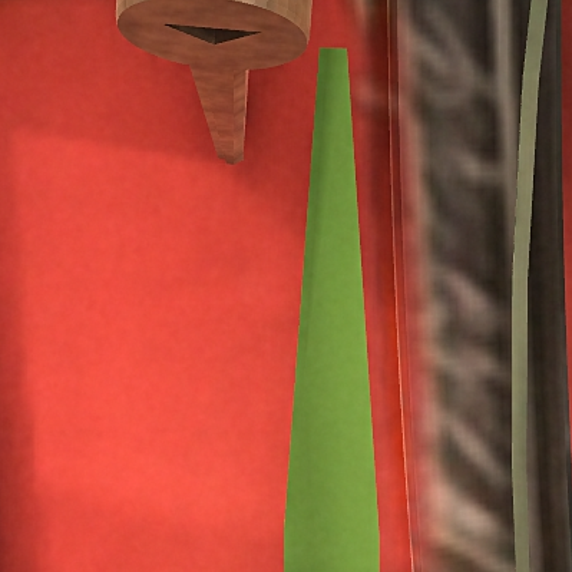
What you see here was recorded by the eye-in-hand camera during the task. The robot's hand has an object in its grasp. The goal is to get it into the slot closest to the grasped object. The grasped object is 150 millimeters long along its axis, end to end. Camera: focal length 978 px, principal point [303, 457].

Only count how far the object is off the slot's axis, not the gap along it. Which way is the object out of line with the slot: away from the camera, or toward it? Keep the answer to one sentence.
It is out of line toward the camera.
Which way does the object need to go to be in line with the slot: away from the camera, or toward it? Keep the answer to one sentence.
It needs to go away from the camera.
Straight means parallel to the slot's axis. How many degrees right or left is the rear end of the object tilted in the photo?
4° right.
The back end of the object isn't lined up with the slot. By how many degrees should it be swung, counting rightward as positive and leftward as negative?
-4°
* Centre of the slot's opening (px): [213, 36]
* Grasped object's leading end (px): [332, 49]
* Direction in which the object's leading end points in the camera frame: [0.00, -1.00, -0.05]
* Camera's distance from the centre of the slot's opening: 8.4 cm
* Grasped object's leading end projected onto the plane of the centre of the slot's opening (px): [333, 36]
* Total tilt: 4 degrees
